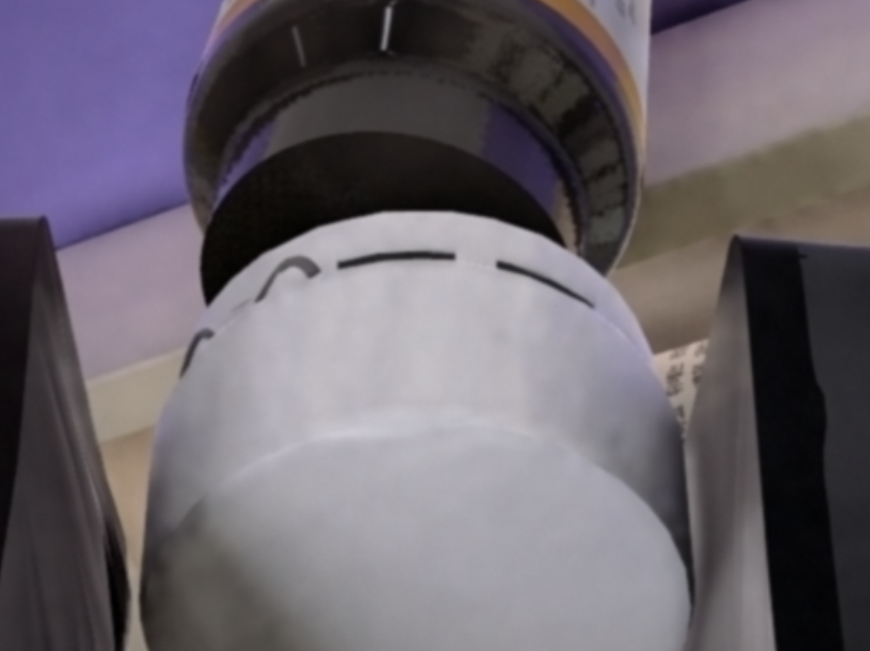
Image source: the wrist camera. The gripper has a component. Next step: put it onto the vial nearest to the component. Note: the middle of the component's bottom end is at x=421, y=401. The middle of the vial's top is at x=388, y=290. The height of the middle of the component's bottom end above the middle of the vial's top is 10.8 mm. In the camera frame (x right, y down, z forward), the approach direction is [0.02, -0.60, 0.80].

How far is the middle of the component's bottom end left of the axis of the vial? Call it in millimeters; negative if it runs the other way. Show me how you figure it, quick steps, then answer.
Leading end at x=421, y=401, vial at x=388, y=290
Gap along the axis ≈ 10.8 mm
Pushed straight on, it lands at x=446, y=257
Its miss has a component of 50.2 px right
Scale that way ≈ 20.92 px/mm
Offset = 50.2 / 20.92 = 2.4 mm
So: -2.4

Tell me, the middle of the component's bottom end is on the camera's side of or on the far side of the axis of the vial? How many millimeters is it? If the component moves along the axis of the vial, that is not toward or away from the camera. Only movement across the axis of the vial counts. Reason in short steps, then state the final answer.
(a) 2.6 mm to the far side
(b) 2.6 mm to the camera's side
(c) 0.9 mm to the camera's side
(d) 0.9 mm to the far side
Leading end at x=421, y=401, vial at x=388, y=290
Gap along the axis ≈ 10.8 mm
Pushed straight on, it lands at x=446, y=257
Its miss has a component of 43.7 px towards the camera
Scale that way ≈ 16.59 px/mm
Offset = 43.7 / 16.59 = 2.6 mm
So: b
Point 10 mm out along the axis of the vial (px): x=360, y=424
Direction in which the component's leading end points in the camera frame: [-0.09, -0.61, 0.79]
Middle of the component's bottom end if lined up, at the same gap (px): x=358, y=436
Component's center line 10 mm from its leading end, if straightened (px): x=392, y=562
